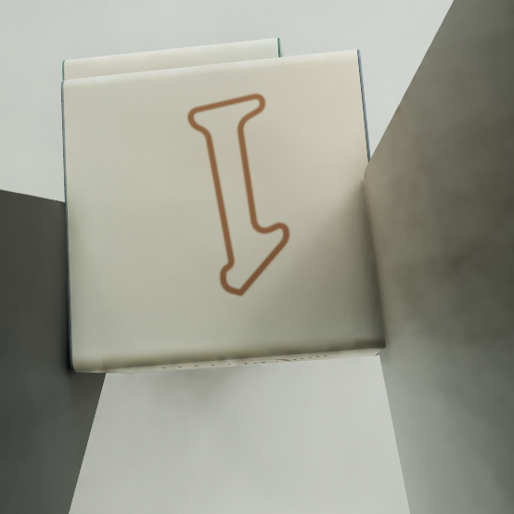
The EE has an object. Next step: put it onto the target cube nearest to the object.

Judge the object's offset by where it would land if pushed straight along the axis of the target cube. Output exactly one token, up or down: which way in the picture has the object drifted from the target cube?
down
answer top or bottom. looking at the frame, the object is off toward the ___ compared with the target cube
bottom
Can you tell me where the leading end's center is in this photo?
[245, 247]
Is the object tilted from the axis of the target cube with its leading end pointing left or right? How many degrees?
0 deg
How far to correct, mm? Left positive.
10 mm
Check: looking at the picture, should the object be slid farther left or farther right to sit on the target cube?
Farther left
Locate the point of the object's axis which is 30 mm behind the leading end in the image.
[209, 204]
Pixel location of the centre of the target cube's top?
[174, 150]
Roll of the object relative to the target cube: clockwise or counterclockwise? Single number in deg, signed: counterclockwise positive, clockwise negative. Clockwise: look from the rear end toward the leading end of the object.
0
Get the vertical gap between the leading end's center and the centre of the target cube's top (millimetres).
1 mm
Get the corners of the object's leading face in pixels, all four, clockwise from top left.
[123, 146], [354, 123], [376, 356], [133, 374]
